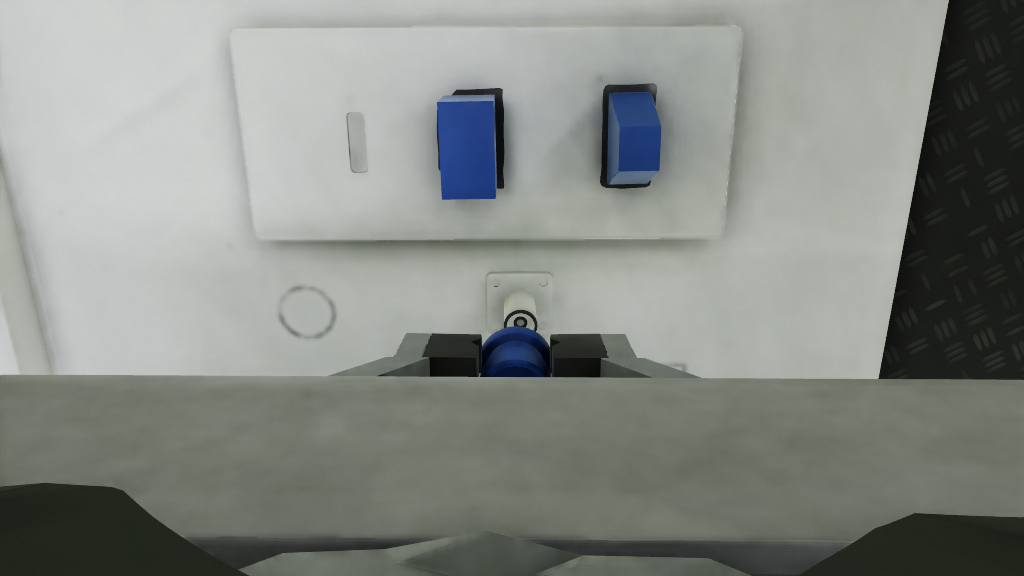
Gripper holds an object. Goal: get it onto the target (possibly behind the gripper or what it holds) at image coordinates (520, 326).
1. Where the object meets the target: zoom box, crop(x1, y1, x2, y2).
crop(380, 260, 580, 460)
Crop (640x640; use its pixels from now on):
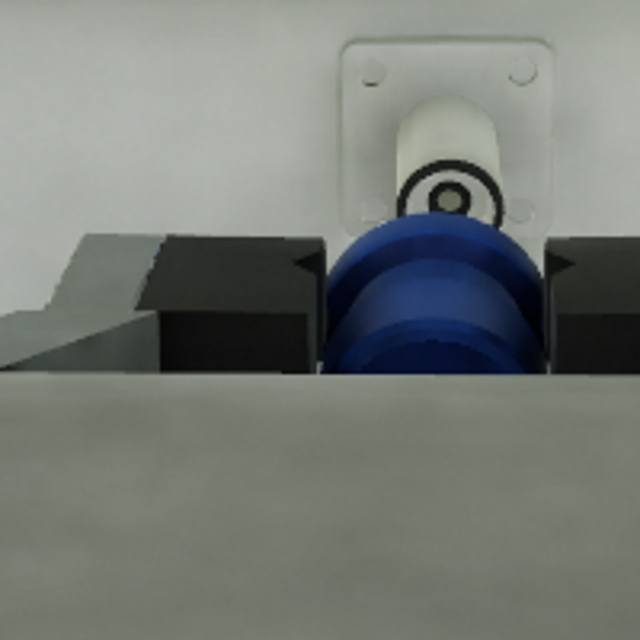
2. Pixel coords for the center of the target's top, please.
(450, 212)
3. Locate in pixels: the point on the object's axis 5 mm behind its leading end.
(434, 351)
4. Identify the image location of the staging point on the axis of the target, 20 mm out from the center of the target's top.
(455, 324)
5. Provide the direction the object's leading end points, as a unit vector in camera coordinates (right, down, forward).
[0.01, -0.33, 0.94]
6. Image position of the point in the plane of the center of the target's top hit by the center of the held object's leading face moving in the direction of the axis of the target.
(430, 133)
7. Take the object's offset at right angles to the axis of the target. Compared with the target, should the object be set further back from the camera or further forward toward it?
Further back
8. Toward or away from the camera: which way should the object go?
Away from the camera
